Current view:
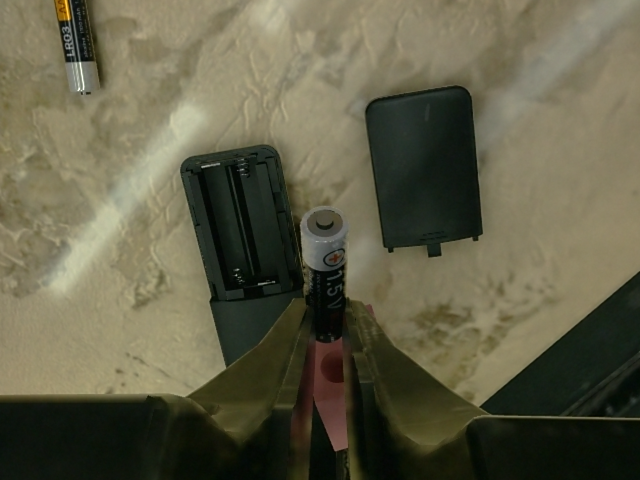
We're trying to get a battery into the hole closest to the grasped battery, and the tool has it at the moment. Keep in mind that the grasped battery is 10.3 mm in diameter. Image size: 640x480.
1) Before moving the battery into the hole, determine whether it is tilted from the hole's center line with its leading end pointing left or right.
Left

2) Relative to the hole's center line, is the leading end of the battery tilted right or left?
Left

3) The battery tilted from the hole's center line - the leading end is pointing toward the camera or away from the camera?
Away

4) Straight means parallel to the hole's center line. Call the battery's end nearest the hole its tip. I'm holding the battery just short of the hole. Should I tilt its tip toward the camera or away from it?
Toward the camera.

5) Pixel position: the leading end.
[326, 327]

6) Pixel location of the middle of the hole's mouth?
[338, 365]

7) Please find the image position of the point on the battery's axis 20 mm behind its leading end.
[325, 285]

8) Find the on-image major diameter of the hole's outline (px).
37

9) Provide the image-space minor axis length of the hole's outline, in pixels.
33

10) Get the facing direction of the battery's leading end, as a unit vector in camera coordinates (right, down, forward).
[0.02, 0.63, 0.78]

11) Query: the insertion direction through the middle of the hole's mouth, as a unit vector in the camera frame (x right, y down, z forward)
[0.16, 0.63, 0.76]

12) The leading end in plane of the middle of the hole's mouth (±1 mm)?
No

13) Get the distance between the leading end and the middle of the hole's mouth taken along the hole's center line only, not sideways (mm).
23.1

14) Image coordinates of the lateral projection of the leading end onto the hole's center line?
[326, 326]

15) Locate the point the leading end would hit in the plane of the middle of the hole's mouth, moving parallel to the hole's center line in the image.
[338, 366]
